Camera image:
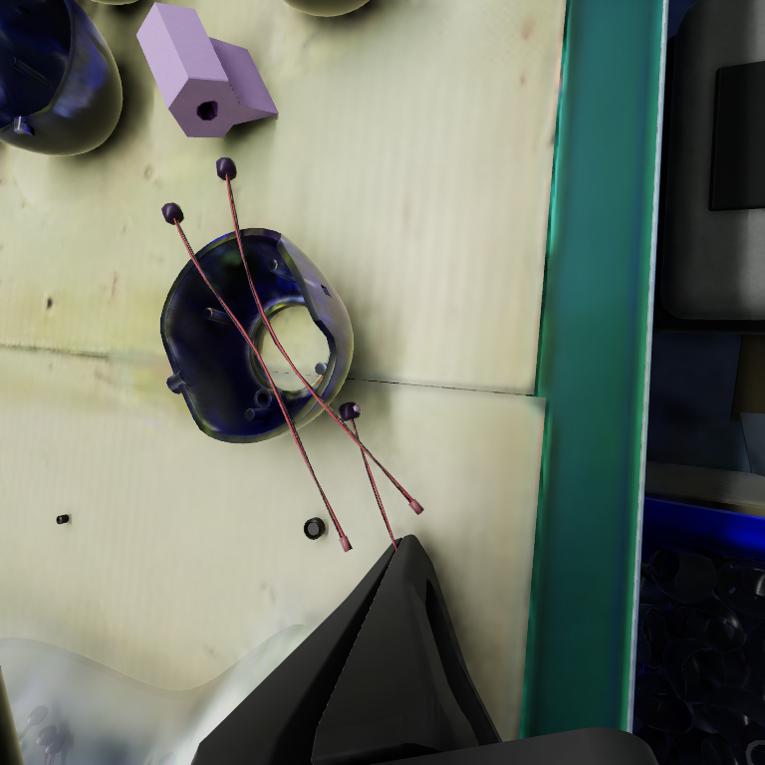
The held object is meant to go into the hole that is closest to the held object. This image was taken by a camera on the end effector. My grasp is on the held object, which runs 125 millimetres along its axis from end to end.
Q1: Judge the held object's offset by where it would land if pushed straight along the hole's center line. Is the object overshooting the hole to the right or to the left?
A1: right
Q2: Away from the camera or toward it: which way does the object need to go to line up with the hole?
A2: toward
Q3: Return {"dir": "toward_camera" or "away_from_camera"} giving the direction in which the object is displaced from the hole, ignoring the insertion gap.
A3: {"dir": "away_from_camera"}
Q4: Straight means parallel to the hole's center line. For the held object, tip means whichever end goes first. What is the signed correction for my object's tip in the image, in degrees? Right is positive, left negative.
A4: -6°
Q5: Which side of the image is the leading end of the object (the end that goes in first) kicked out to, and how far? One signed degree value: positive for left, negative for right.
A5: -6°
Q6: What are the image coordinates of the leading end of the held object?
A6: (347, 403)
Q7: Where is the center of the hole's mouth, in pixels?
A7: (207, 110)
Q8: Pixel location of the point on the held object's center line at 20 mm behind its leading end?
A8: (367, 463)
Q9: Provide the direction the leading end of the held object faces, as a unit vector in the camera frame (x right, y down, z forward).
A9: [-0.33, -0.92, 0.20]
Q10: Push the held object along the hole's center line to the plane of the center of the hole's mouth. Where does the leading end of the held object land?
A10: (218, 118)
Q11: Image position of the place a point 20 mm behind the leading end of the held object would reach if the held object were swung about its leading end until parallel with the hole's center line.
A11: (373, 460)
